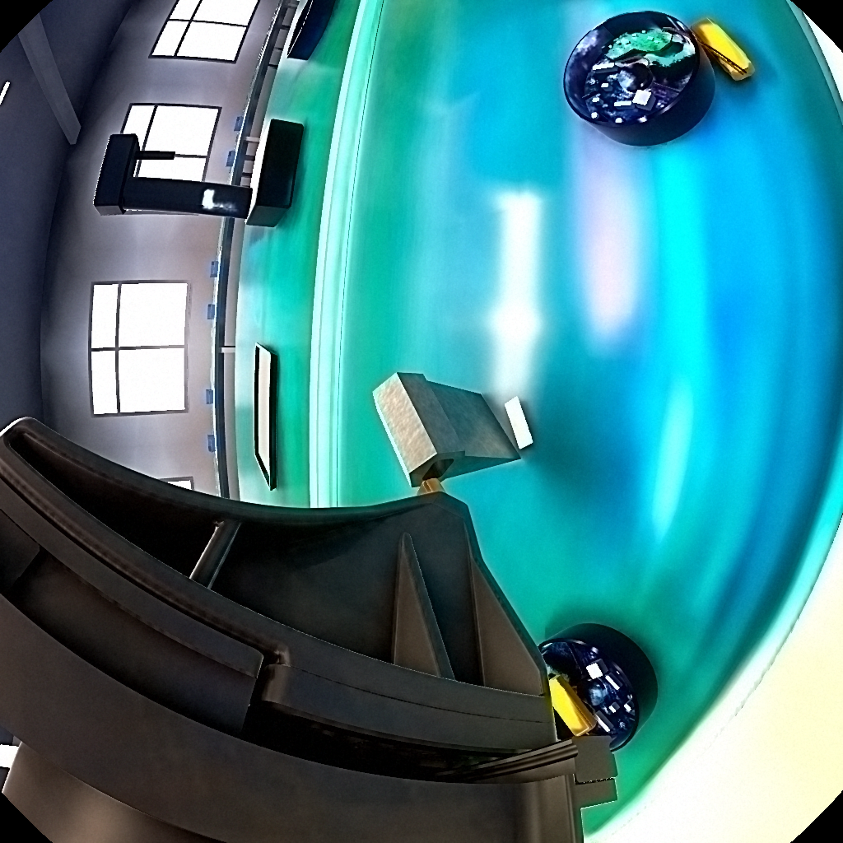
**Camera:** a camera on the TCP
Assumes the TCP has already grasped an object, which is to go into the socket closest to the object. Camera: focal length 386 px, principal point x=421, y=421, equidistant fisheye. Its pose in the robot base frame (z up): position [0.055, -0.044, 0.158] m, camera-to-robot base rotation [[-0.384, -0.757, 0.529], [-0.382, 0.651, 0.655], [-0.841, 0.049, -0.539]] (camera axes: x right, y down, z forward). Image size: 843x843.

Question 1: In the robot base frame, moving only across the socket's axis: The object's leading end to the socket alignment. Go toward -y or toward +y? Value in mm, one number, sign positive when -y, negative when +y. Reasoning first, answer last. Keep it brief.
Move to the right ≈ 6.4 mm, along [0.00, -0.60, -0.80]
Move away from the viewer ≈ 0.0 mm, along [0.00, 0.80, -0.60]
y: 6.4 × -0.6 + 0.0 × 0.8 = -3.8 mm
Final answer: 3.8

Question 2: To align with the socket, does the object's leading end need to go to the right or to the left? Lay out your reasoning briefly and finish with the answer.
Leading end at x=425, y=485, socket at x=437, y=469
Gap along the axis ≈ 3.3 mm
Pushed straight in, it lands at x=421, y=477
Its miss has a component of 18.1 px to the left
Scale that way ≈ 2.84 px/mm
Offset = 18.1 / 2.84 = 6.4 mm
Final answer: Right

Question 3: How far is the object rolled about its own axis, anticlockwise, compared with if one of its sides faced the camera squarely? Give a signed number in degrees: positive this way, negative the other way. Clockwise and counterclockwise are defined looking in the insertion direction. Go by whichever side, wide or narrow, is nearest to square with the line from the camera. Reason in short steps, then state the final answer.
Across its leading end, its midline runs from x=417, y=487 to x=432, y=483
Square to the camera, that would run from x=417, y=490 to x=433, y=480
So it's rolled about 34° clockwise
Final answer: -34

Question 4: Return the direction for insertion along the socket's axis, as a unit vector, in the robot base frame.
[1.00, 0.00, 0.00]

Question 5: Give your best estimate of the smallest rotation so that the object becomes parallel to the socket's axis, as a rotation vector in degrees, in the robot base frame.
[0, 4, -4]

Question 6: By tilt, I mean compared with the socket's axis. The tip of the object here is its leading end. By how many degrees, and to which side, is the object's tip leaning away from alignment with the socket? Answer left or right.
6 degrees, left

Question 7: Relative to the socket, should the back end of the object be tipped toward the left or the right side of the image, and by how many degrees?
Toward the left side, 6 degrees

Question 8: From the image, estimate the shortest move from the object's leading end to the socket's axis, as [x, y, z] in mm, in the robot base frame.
[0.0, -3.8, -5.1]

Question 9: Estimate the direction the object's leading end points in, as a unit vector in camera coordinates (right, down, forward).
[-0.47, -0.71, 0.53]
